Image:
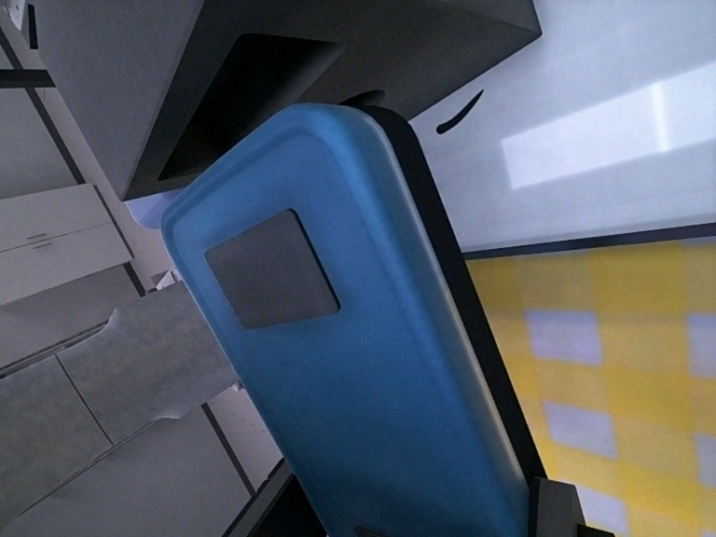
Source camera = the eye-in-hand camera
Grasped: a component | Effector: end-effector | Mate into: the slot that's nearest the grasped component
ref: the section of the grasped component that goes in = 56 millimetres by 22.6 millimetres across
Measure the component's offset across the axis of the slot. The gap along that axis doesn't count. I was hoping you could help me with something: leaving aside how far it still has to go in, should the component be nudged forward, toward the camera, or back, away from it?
back
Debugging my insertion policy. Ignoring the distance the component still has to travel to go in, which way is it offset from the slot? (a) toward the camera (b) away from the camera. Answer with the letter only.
a
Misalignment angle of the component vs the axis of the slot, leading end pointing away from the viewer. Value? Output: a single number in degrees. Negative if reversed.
-1
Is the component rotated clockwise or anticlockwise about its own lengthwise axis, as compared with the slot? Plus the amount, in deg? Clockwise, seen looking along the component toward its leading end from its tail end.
Clockwise, 9 deg
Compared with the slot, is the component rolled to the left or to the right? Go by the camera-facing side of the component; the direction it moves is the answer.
Right
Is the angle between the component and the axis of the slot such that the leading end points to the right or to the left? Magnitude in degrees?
Left, 1 deg
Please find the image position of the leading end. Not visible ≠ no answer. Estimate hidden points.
[255, 157]
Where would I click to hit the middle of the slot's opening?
[235, 125]
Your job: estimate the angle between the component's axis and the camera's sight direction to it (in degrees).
77 deg
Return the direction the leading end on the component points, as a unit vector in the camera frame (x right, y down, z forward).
[-0.40, -0.90, -0.19]
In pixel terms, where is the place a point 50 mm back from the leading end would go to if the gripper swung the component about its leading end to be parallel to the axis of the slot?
[358, 377]
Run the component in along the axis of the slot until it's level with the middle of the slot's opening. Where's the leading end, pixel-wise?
[229, 101]
